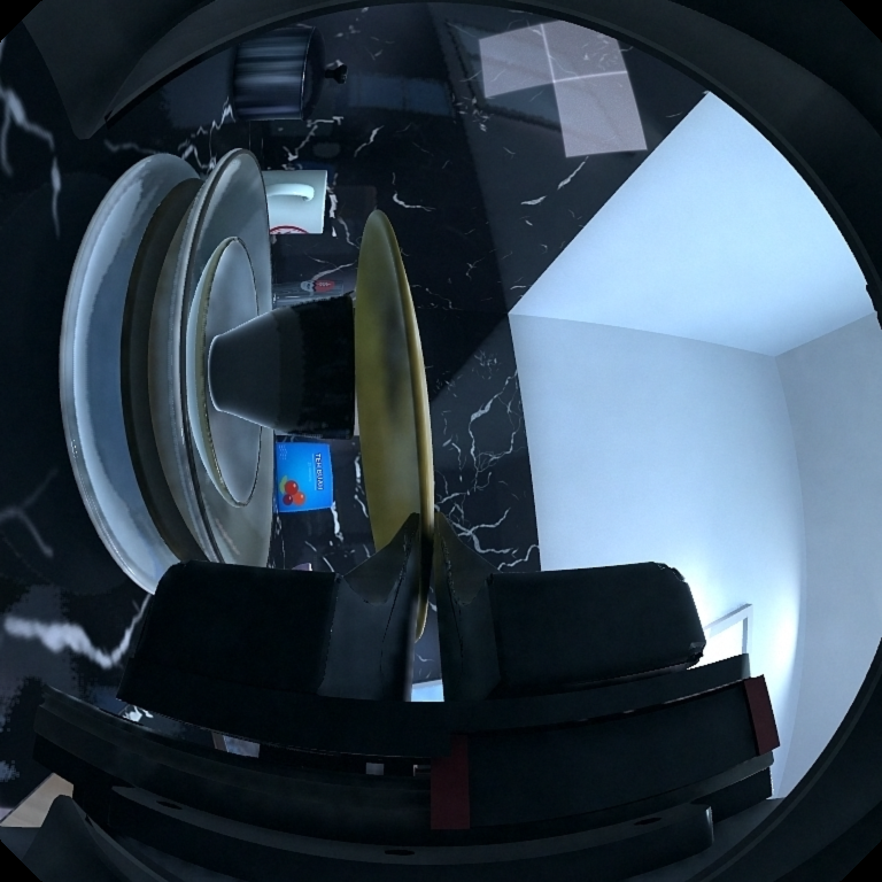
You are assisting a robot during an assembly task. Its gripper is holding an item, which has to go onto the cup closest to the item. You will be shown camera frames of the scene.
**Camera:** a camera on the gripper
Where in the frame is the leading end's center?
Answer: (373, 428)
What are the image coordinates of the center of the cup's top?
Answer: (349, 367)
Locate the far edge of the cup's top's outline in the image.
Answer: (345, 372)
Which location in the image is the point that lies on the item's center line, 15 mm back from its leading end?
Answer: (400, 426)
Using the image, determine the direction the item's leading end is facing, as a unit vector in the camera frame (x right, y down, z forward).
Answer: [-0.96, 0.09, -0.26]
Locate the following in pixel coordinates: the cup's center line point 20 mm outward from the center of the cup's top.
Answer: (385, 367)
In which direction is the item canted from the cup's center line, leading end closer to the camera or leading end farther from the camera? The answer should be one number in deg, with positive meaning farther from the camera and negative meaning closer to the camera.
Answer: 0
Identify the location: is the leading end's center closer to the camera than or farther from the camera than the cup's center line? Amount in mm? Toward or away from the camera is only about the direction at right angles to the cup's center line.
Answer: Hard to tell from this view: probably between 28 mm closer and 1 mm closer. I'd look again from closer, or from another side.
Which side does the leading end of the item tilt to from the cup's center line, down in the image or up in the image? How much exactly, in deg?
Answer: down, 3 deg
